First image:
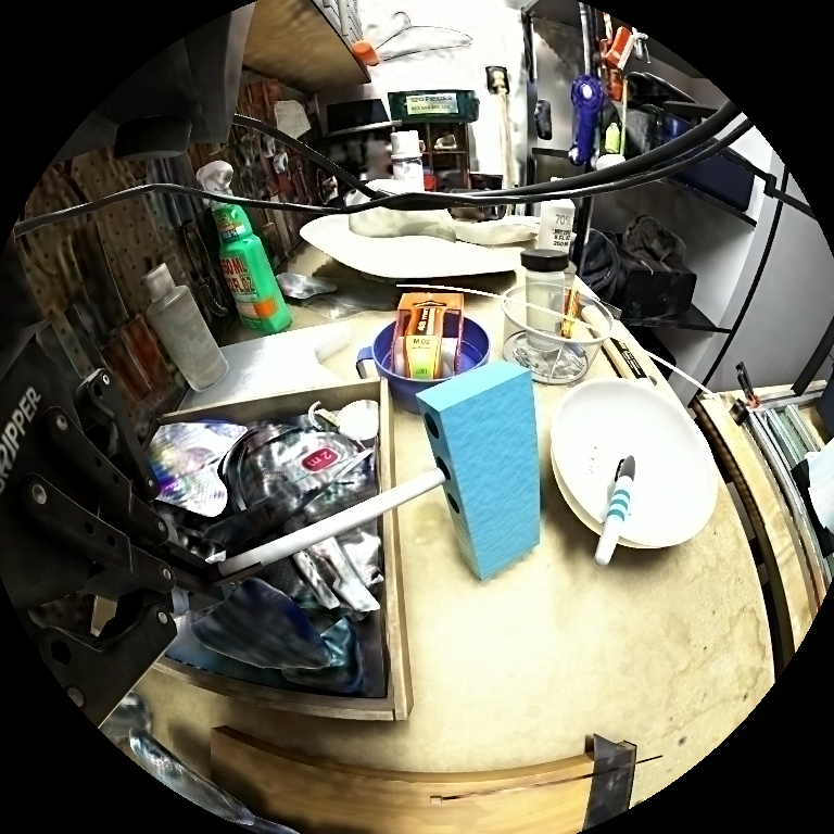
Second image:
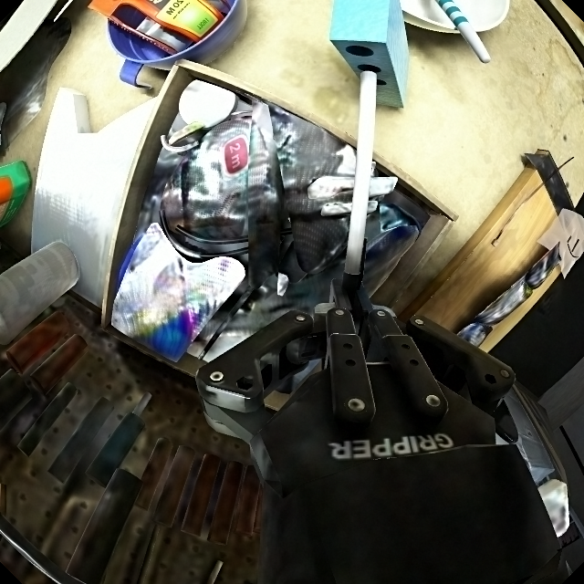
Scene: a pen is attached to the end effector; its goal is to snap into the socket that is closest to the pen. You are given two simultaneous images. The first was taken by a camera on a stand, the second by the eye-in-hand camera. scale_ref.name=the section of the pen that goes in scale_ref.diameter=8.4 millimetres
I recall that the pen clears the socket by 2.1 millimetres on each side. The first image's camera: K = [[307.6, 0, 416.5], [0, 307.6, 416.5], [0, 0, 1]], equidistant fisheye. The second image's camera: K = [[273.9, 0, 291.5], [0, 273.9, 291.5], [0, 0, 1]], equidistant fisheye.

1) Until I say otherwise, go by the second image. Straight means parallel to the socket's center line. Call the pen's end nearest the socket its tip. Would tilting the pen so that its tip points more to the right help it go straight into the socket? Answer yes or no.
yes
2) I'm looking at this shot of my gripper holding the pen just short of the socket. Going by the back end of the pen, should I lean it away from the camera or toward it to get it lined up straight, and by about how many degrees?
Away from the camera, 6°
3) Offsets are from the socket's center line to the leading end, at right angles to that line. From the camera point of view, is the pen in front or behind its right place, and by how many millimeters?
Behind, 4 mm
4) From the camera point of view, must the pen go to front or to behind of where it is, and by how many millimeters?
To front, 4 mm
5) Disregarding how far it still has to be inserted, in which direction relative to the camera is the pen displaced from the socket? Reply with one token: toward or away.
away
